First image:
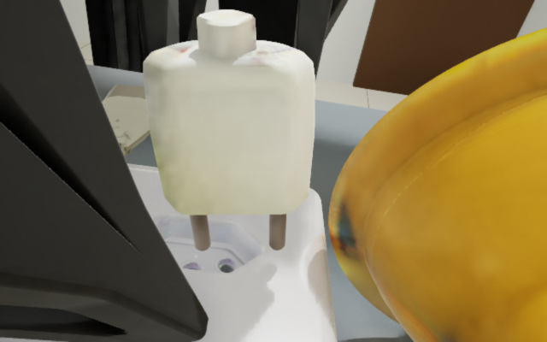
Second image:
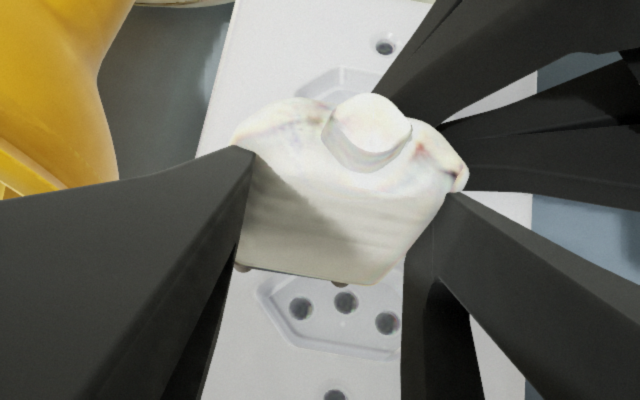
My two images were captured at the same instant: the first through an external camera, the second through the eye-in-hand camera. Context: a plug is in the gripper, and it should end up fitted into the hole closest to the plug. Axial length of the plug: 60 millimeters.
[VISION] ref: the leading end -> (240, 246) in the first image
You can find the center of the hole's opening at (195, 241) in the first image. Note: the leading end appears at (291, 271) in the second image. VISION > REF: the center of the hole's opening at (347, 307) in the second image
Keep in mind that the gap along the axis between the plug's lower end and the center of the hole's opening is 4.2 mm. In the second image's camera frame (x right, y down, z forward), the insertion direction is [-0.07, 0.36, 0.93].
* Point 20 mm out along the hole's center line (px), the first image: (197, 185)
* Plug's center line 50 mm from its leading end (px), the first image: (229, 71)
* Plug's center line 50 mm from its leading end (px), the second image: (352, 159)
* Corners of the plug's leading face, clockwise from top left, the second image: (234, 252), (348, 270), (347, 290), (231, 273)
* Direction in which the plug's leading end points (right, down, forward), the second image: [-0.20, 0.40, 0.90]
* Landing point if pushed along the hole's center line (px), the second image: (290, 277)
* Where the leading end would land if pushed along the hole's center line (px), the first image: (238, 257)
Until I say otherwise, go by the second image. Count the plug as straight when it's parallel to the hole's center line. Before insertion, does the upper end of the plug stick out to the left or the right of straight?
right
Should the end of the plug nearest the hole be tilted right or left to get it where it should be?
right
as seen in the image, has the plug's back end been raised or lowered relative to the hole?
it's been raised.
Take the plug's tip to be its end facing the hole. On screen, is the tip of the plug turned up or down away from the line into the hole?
down
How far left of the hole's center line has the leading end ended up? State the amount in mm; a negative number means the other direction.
11.8
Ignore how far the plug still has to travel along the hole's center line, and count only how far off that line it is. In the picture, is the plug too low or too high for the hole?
It's too high in the picture.
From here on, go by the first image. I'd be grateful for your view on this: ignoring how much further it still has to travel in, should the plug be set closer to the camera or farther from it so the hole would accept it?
farther
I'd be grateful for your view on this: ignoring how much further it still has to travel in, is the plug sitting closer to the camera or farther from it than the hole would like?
closer
